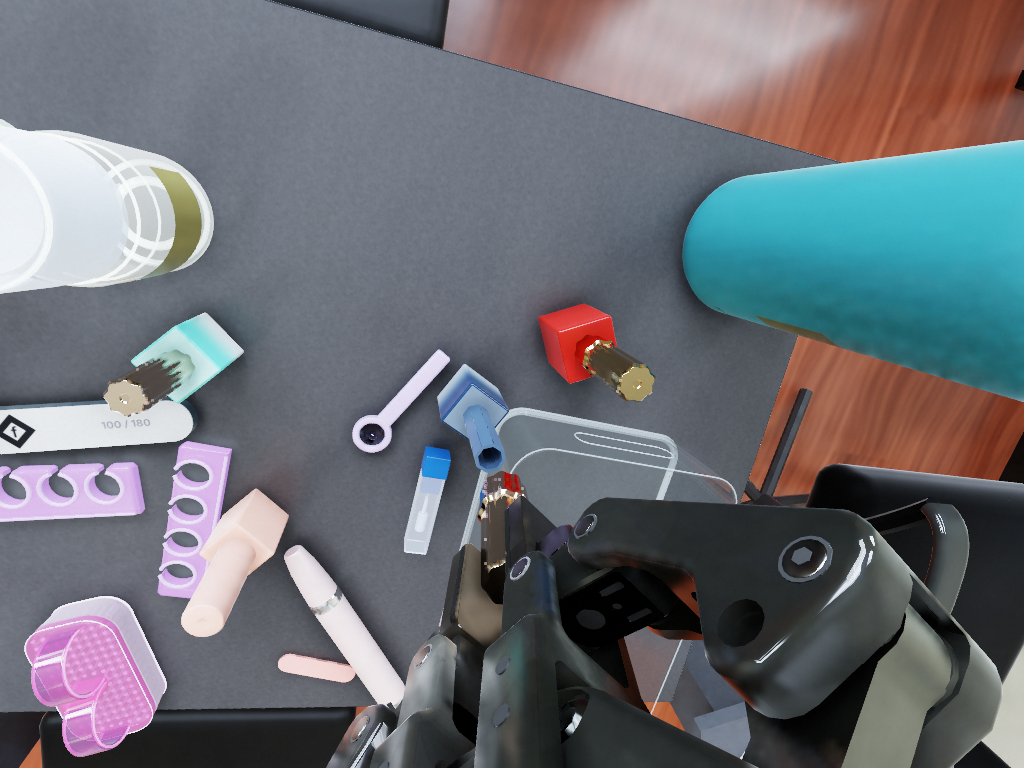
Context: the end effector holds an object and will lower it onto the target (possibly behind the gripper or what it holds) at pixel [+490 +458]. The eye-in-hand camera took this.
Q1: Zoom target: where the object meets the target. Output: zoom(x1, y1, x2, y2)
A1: zoom(450, 420, 560, 530)
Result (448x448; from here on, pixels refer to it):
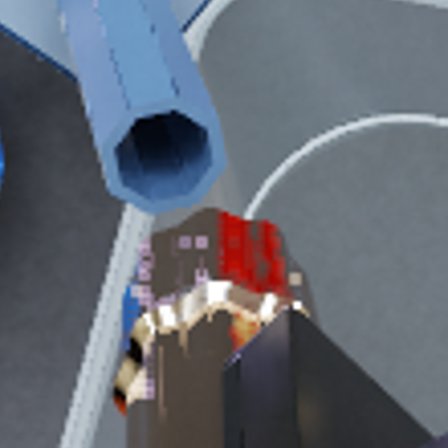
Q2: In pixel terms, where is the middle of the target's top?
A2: (164, 156)
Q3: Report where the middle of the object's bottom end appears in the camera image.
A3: (216, 293)
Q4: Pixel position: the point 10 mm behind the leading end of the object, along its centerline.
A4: (221, 347)
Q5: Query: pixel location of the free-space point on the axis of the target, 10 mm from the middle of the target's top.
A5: (179, 200)
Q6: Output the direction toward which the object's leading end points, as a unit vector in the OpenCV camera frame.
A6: [-0.06, -0.27, 0.96]
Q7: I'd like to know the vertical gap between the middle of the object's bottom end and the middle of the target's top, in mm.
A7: 29.2 mm
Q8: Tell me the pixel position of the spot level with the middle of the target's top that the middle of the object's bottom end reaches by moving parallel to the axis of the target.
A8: (167, 153)
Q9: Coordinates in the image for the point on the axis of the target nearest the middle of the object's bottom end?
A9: (212, 296)
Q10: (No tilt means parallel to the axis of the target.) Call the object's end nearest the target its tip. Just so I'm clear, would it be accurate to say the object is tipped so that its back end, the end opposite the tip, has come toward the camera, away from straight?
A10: Yes
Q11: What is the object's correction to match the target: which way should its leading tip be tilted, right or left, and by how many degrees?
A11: Left, 6.3 degrees
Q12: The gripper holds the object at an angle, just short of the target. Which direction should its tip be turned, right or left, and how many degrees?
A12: Left, 6.3 degrees
